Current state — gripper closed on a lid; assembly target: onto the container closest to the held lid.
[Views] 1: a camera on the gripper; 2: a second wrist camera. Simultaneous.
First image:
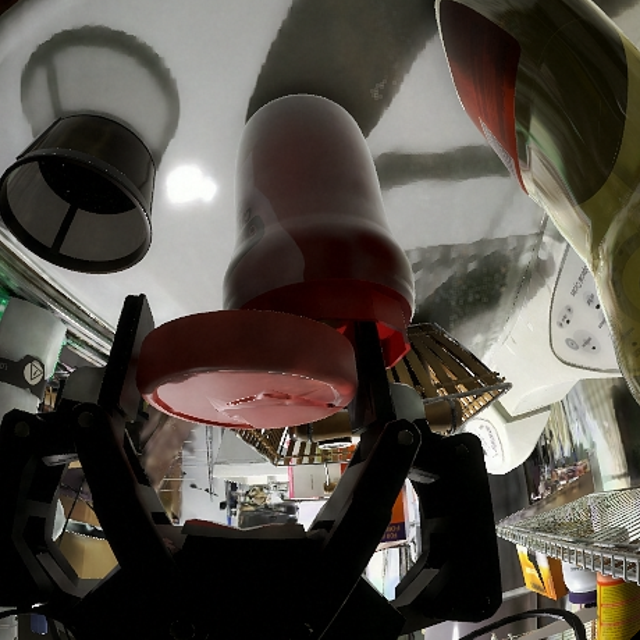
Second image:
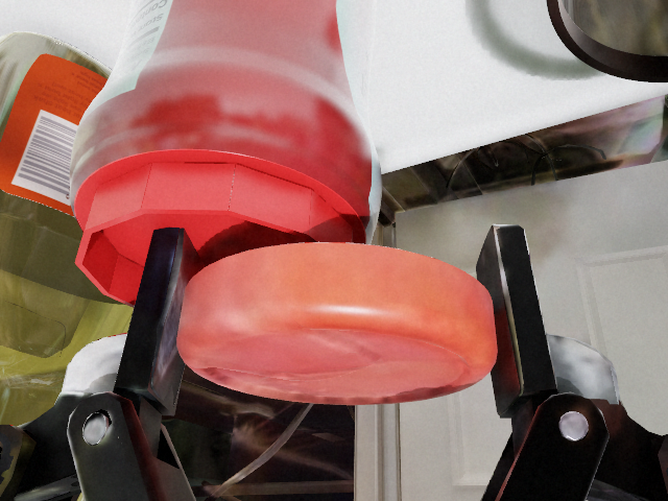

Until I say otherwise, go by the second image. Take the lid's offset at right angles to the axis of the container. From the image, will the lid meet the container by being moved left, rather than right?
Yes
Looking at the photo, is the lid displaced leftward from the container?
No
